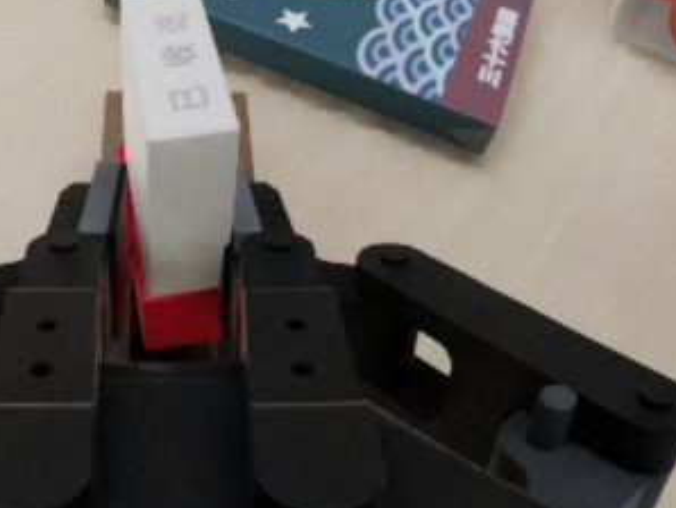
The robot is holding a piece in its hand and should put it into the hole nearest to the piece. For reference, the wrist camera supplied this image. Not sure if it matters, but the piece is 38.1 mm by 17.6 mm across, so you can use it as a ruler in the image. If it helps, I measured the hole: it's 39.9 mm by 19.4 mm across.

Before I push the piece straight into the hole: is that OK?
No. Roll the piece 9 degrees clockwise, as seen from its top. Then slide it straight in.

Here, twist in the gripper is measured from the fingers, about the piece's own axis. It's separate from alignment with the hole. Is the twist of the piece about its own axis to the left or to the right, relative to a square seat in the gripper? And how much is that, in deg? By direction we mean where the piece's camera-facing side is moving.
9 degrees right

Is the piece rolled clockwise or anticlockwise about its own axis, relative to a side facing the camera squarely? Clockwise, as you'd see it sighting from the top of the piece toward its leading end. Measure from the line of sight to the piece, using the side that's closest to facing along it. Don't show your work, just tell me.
anticlockwise

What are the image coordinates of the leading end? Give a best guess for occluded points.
(171, 268)

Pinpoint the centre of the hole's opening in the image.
(170, 282)

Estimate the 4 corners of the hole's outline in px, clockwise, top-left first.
(130, 210), (209, 210), (216, 361), (126, 361)

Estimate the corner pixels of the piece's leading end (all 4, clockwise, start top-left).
(121, 204), (195, 194), (228, 338), (145, 350)

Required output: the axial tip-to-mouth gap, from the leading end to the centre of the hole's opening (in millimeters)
6

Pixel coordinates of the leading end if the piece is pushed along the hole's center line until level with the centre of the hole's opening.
(171, 281)

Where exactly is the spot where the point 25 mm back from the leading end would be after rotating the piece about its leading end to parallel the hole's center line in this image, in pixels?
(173, 205)
